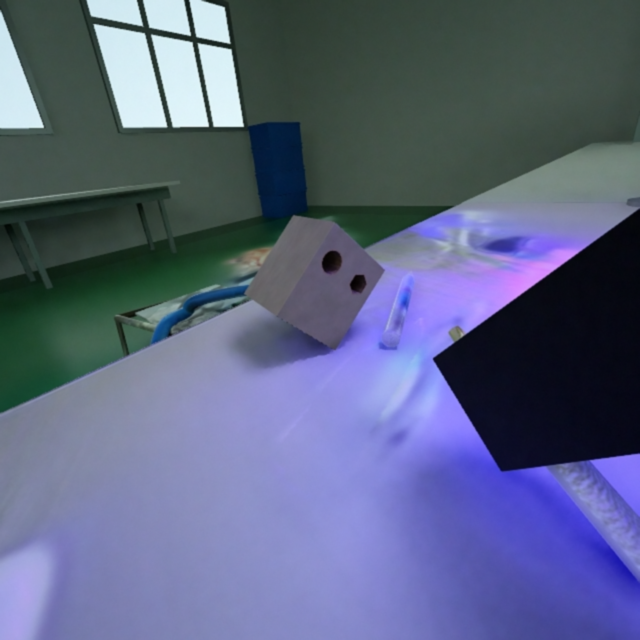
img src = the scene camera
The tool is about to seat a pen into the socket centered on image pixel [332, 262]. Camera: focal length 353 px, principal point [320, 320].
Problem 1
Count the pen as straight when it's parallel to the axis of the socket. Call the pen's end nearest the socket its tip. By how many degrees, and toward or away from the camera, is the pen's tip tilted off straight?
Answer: 16.5 degrees, toward the camera.
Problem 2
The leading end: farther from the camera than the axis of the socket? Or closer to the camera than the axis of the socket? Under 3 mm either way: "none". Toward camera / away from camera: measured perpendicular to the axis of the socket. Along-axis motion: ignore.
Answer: none
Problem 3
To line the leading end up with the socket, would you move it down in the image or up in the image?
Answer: up
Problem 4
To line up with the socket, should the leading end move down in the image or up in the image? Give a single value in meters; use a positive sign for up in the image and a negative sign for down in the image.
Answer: 0.0067
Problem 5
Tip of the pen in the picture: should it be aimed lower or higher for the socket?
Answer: lower
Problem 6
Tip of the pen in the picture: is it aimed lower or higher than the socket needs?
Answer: higher
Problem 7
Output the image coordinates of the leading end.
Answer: [452, 328]
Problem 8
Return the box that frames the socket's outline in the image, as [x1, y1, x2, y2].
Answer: [322, 250, 341, 274]
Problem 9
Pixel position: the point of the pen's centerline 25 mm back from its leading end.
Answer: [519, 408]
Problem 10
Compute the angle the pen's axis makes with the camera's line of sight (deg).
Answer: 76.6
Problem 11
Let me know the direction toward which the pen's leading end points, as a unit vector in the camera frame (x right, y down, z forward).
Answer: [-0.48, -0.76, 0.44]
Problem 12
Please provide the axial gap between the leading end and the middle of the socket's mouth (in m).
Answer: 0.0645
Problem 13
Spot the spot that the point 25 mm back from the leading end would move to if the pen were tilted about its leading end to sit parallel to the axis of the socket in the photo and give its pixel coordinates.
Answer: [548, 366]
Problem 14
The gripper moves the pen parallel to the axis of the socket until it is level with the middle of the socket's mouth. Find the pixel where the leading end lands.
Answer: [322, 276]
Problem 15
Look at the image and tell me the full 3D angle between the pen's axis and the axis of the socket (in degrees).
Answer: 32.9
